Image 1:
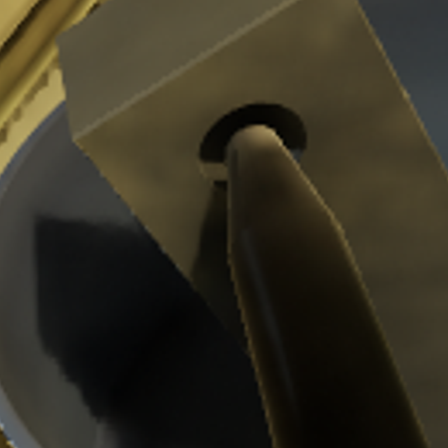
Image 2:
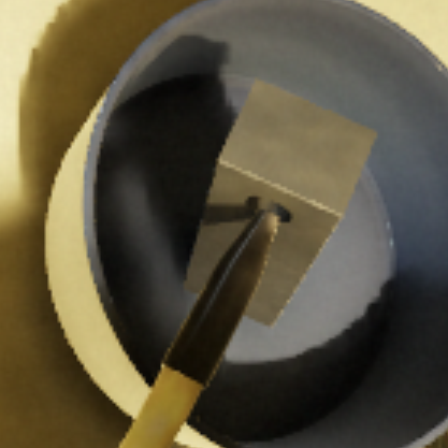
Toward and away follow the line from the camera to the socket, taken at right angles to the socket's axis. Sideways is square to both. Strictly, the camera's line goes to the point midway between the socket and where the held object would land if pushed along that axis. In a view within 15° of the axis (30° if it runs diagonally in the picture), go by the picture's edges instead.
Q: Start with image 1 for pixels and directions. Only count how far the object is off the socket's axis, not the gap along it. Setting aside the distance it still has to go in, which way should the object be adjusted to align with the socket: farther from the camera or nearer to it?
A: Farther
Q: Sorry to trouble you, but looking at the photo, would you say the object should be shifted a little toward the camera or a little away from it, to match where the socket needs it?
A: away
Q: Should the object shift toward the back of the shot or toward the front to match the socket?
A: Toward the back
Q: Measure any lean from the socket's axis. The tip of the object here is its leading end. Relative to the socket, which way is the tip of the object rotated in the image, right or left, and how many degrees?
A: Right, 2 degrees
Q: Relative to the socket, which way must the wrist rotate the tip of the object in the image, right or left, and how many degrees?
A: Left, 2 degrees
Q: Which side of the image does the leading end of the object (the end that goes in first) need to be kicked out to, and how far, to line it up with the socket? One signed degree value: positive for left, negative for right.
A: 2°
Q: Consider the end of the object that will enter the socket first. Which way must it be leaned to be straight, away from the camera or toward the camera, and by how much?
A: Away from the camera, 7°
